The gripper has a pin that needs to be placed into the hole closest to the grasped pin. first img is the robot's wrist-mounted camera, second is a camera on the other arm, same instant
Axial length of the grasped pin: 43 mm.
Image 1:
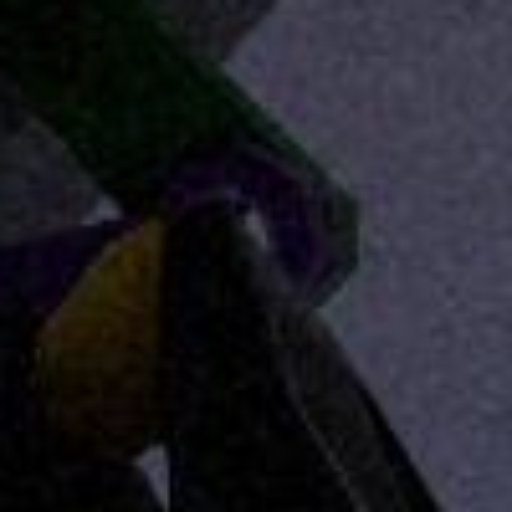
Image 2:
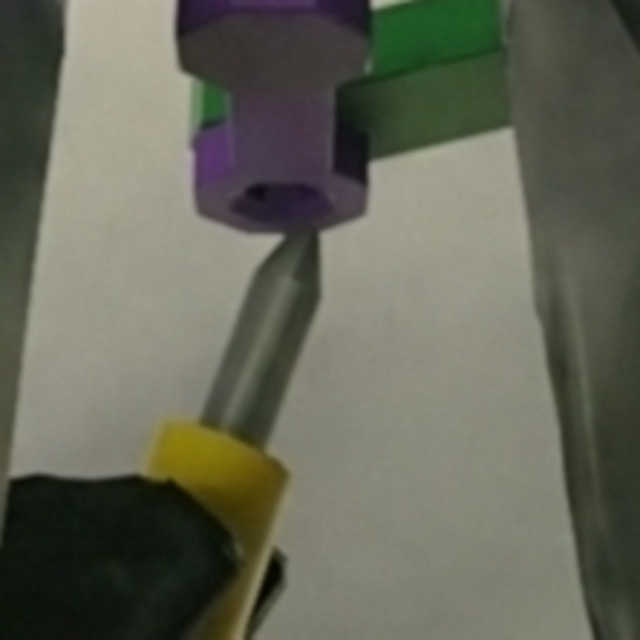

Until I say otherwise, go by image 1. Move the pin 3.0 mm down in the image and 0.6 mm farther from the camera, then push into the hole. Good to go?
No. Tilt the pin's rear end 18.9° up in the image and 11.0° farther from the camera, pivoting on its leading end. Then make that move, and push it straight in.
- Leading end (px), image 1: [222, 210]
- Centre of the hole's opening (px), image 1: [226, 239]
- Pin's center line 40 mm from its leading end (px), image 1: [122, 367]
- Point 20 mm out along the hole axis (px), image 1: [138, 242]
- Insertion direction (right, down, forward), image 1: [0.40, 0.09, 0.91]
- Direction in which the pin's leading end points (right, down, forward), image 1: [0.20, -0.23, 0.95]
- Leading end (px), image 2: [308, 228]
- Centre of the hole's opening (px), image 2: [281, 202]
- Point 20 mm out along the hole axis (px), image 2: [281, 405]
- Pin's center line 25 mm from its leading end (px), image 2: [217, 478]
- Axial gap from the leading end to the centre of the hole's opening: 2.3 mm
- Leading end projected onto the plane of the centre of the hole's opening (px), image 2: [308, 206]
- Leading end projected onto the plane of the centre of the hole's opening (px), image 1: [231, 210]
